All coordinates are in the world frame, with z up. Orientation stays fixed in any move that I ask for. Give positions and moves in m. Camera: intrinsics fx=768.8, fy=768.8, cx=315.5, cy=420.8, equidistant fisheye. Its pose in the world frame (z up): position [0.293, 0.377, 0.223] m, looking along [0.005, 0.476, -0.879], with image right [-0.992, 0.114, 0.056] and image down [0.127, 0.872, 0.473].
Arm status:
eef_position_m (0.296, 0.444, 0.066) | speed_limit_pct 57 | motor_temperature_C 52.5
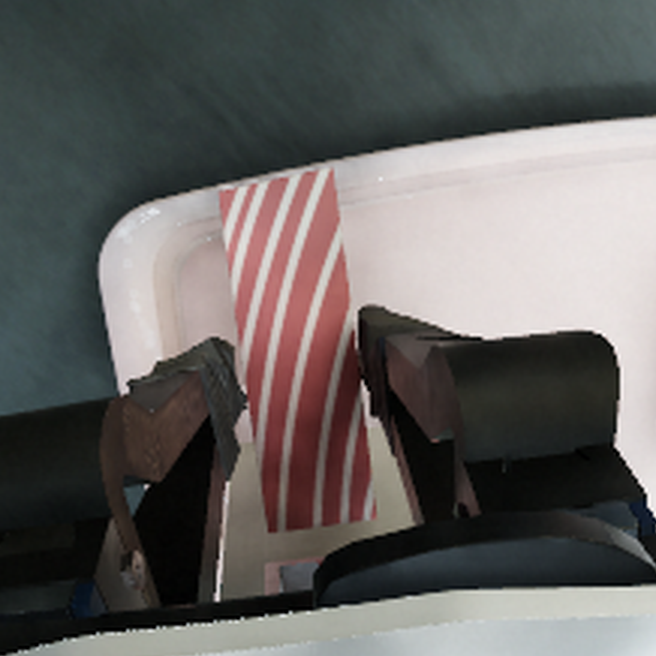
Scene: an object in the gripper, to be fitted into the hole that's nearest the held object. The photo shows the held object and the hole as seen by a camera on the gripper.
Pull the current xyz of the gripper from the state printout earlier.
(0.296, 0.444, 0.066)
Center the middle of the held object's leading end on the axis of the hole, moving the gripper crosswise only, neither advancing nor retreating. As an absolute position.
(0.294, 0.444, 0.080)
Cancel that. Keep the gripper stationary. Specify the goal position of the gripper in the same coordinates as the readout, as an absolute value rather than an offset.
(0.296, 0.444, 0.066)
